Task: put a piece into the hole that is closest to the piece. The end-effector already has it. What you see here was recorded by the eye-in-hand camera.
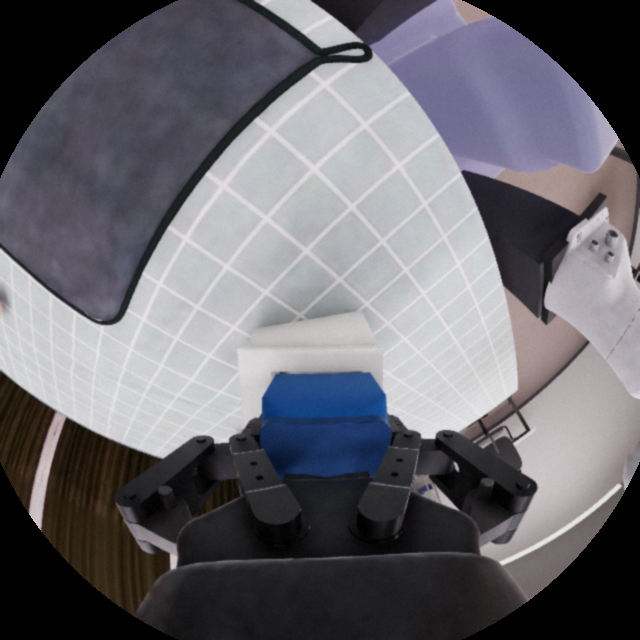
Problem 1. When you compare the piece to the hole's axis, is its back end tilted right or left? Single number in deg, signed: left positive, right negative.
-6
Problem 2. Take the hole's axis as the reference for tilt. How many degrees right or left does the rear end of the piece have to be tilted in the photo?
6° left.
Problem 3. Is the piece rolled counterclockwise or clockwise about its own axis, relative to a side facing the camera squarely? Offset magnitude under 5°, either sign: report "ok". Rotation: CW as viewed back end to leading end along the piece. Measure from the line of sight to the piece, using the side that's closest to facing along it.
ok
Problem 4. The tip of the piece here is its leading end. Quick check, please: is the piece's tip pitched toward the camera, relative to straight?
Yes
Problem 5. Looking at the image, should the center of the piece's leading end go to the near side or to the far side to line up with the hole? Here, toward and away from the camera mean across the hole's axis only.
Far side
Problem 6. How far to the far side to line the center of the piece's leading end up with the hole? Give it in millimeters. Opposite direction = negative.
+4.1
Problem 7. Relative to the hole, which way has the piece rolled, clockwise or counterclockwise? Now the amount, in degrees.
Clockwise, 1°
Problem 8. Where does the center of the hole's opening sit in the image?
x=317, y=415
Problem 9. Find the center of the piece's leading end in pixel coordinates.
x=323, y=416
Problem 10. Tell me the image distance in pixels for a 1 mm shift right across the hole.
1.4
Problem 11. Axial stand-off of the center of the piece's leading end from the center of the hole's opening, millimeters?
9.6 mm
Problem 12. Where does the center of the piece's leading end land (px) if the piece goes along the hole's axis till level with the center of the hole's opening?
x=324, y=411
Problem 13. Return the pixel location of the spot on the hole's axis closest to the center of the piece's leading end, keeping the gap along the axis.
x=315, y=420
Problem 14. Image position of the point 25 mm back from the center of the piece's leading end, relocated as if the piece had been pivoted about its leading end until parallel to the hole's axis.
x=320, y=432
